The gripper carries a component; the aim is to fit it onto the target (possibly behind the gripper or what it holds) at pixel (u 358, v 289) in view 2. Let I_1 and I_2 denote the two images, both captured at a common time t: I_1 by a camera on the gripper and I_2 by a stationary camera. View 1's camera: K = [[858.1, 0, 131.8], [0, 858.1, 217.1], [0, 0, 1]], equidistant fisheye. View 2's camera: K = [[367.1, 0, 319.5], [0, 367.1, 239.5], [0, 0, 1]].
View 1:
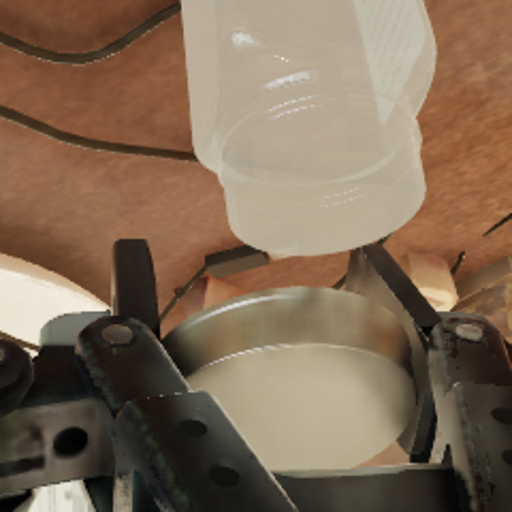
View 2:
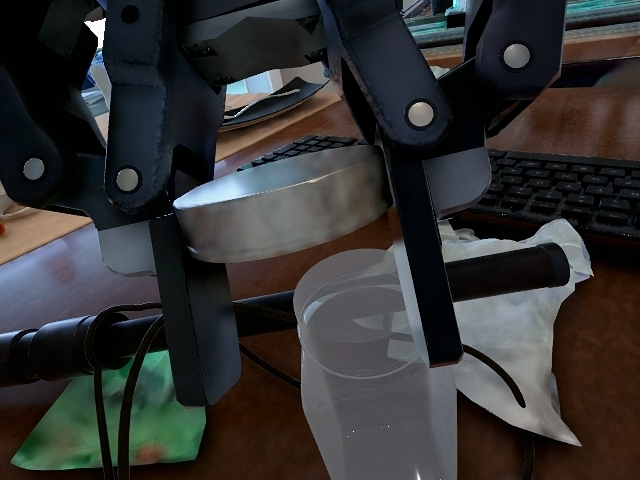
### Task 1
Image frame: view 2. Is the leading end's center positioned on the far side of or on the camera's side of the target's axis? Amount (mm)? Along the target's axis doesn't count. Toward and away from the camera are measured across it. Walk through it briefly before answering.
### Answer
View 2: leading end at (292, 218), target at (358, 289)
View 1: leading end at (278, 371), target at (328, 209)
Let g be the gap along the axis, d the offset away from view 2's camera, and s the offset to the right in view 2
s ≈ -12.1 mm
In view 2 it looks 17.2 mm out along the axis: 0.74 g + 0.67 d + 0.06 s = 17.2
In view 1 it looks 25.2 mm out along the axis: 0.88 g - 0.47 d + 0.13 s = 25.2
Solving: g = 28.1 mm, d = -4.3 mm
Final answer: 4.3 mm to the camera's side

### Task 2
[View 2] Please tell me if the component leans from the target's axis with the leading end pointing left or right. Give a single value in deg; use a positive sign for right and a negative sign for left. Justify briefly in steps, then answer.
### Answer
Leading end at (292, 218)
10 mm back along its center line: (280, 173)
If it were straight, that would be at (281, 176)
The difference has a component of 1.7 px left
At about 4.87 px/mm, that's 1.7 / 4.87 = 0.3 mm
Its back end leans asin(0.3 / 10) = 2° that way, so its leading end points right
Final answer: 2

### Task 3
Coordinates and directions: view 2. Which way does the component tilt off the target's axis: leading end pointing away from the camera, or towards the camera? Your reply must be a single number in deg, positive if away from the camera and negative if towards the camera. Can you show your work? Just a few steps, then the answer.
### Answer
If it were straight, the component would be seen about 60° from end-on
It's seen about 76° from end-on
Its back end leans 76 - 60 = 16° away from the camera, so its leading end points towards the camera
Final answer: -16
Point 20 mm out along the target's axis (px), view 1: (346, 311)
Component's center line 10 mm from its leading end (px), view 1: (285, 422)
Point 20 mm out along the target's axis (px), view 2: (348, 227)
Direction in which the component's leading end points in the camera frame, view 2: [0.23, 0.92, 0.32]
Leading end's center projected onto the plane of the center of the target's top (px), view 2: (316, 309)
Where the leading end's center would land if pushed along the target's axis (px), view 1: (259, 224)
